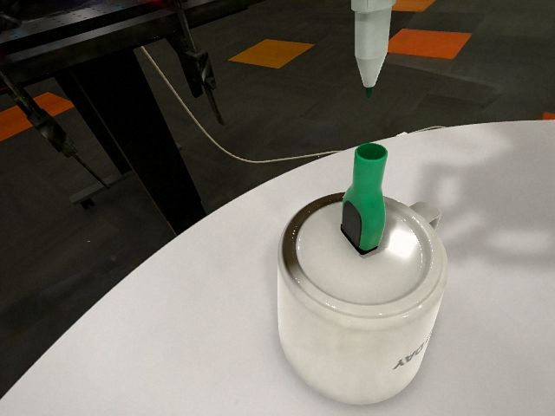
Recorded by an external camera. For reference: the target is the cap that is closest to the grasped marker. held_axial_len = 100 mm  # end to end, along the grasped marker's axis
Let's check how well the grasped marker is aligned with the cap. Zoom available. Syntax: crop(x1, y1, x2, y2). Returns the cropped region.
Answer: crop(220, 0, 470, 250)
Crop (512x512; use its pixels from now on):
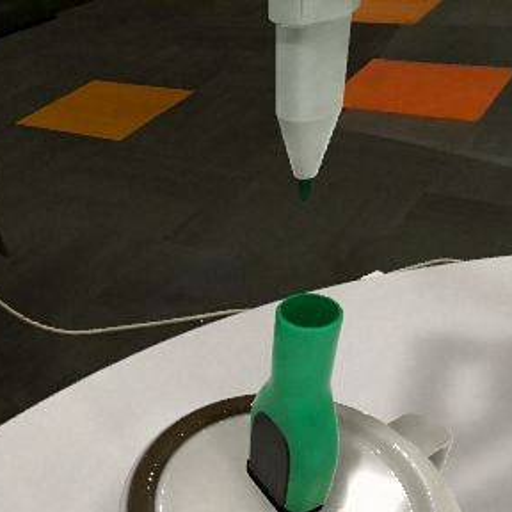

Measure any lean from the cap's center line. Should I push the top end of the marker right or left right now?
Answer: Right

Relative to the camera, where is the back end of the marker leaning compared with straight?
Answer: Toward the camera

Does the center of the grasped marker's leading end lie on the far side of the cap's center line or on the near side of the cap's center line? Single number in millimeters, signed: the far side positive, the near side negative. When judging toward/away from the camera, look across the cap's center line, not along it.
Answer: 2.2

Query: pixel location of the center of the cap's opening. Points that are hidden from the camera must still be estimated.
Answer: (309, 310)

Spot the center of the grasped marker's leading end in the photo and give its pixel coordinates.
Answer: (303, 206)

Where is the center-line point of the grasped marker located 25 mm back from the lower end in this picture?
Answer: (313, 9)

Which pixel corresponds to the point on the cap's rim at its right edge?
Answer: (339, 312)

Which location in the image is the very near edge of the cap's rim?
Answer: (307, 327)

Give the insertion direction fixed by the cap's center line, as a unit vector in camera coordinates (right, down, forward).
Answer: [0.12, 0.69, 0.71]

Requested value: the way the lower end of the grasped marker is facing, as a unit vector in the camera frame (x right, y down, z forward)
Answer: [0.19, 0.65, 0.74]

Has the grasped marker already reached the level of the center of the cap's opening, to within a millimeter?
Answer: No

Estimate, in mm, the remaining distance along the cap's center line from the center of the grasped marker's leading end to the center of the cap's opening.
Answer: 16.8 mm

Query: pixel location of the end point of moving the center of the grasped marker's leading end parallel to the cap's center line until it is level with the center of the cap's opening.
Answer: (293, 302)
